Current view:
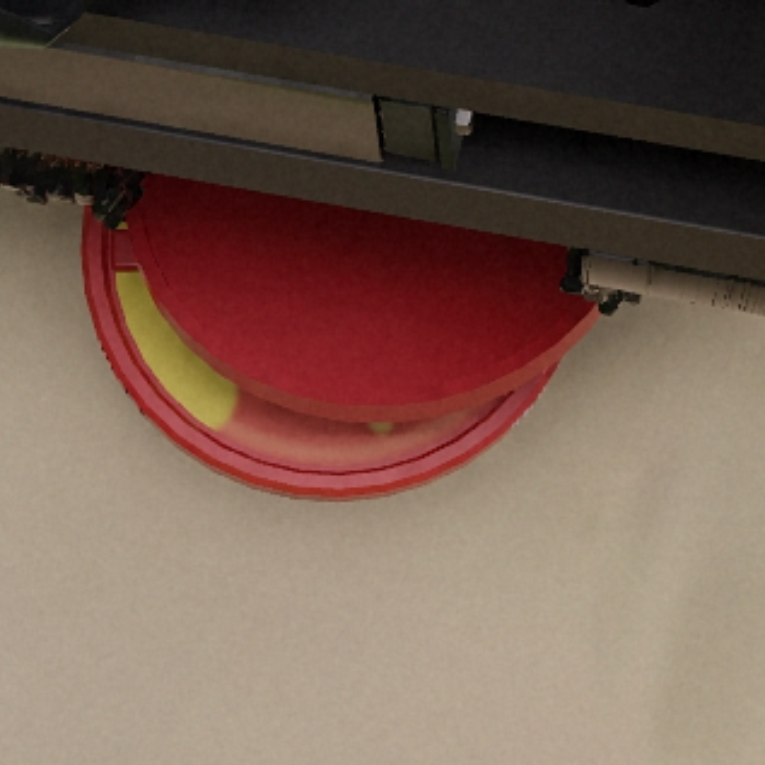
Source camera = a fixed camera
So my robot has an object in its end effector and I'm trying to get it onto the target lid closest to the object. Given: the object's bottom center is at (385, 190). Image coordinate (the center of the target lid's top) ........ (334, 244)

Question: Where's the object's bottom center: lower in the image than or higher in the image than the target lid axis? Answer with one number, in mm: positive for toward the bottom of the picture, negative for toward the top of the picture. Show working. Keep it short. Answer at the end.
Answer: Bottom at (385, 190), target lid at (334, 244)
Gap along the axis ≈ 8.1 mm
Pushed straight on, it lands at (383, 209)
Its miss has a component of 35.0 px toward the top of the picture
Scale that way ≈ 9.95 px/mm
Offset = 35.0 / 9.95 = 3.5 mm
Answer: -3.5

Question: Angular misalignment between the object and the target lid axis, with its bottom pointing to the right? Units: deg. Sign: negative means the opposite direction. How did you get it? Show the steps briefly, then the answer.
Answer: Bottom at (385, 190)
10 mm back along its center line: (378, 140)
If it were straight, that would be at (387, 167)
The difference has a component of 8.1 px to the left
At about 10.66 px/mm, that's 8.1 / 10.66 = 0.8 mm
Its rear end leans asin(0.8 / 10) = 5° that way, so its bottom points to the right
Answer: 5

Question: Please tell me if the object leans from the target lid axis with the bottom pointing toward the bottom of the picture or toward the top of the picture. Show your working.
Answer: Bottom at (385, 190)
10 mm back along its center line: (378, 140)
If it were straight, that would be at (387, 167)
The difference has a component of 27.7 px toward the top of the picture
At about 10.39 px/mm, that's 27.7 / 10.39 = 2.7 mm
Its rear end leans asin(2.7 / 10) = 16° that way, so its bottom points toward the bottom of the picture
Answer: down

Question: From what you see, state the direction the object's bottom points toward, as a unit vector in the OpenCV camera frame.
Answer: [0.10, 0.42, 0.90]
